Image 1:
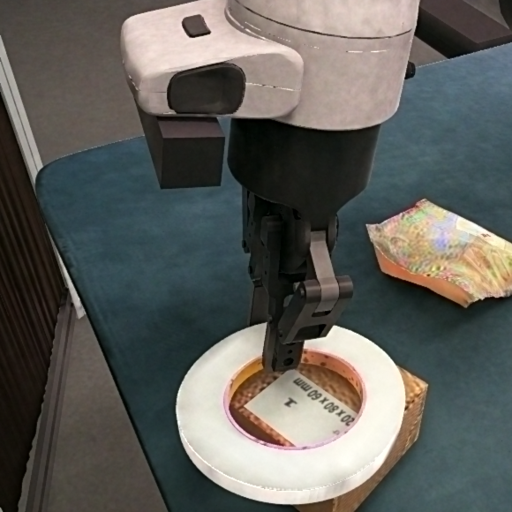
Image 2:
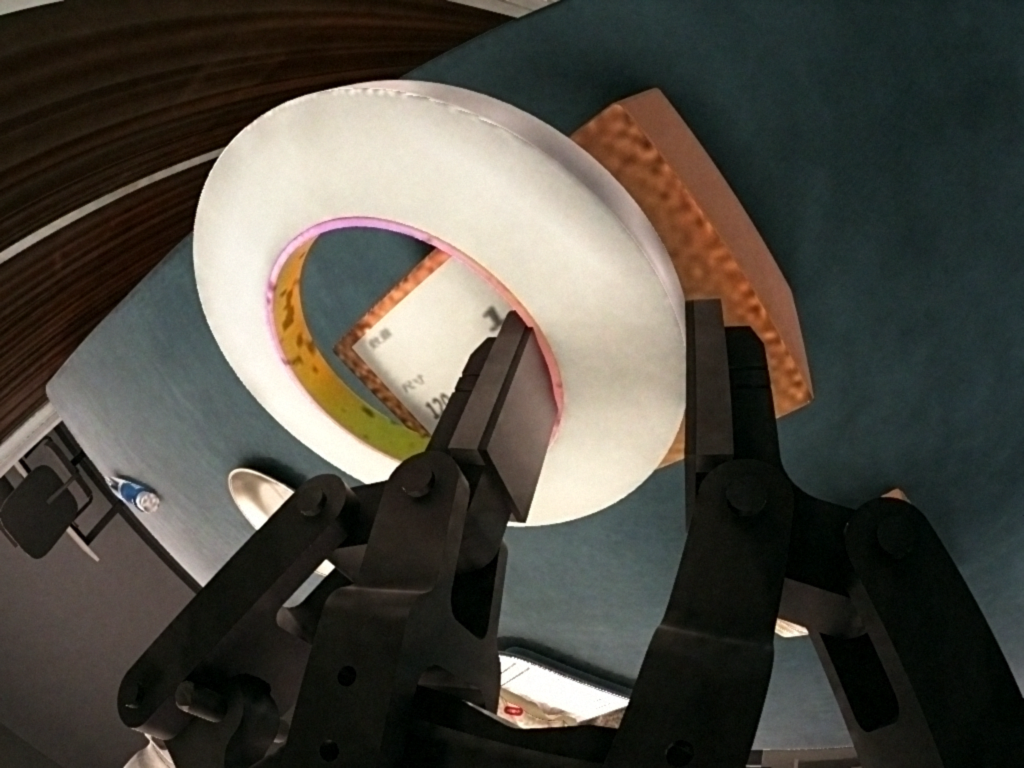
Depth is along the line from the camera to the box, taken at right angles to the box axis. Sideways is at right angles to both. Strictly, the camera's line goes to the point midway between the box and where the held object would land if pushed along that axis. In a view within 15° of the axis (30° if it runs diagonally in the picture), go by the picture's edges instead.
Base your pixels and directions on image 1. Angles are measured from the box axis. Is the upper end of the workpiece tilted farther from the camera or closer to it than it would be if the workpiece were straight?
farther

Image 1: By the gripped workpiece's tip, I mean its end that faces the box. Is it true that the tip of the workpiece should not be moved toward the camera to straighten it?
Yes

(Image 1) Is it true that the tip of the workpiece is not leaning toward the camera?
No

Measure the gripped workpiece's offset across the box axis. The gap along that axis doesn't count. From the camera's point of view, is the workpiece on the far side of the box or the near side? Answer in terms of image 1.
The near side

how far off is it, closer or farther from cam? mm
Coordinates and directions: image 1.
closer, 26.3 mm

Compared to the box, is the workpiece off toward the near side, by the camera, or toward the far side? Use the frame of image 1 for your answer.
Toward the near side, 26.3 mm.

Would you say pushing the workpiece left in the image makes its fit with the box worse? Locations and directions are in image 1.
Yes

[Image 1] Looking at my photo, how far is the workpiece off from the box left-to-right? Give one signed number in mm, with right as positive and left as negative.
-10.0 mm

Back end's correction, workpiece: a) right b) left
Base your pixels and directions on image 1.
b
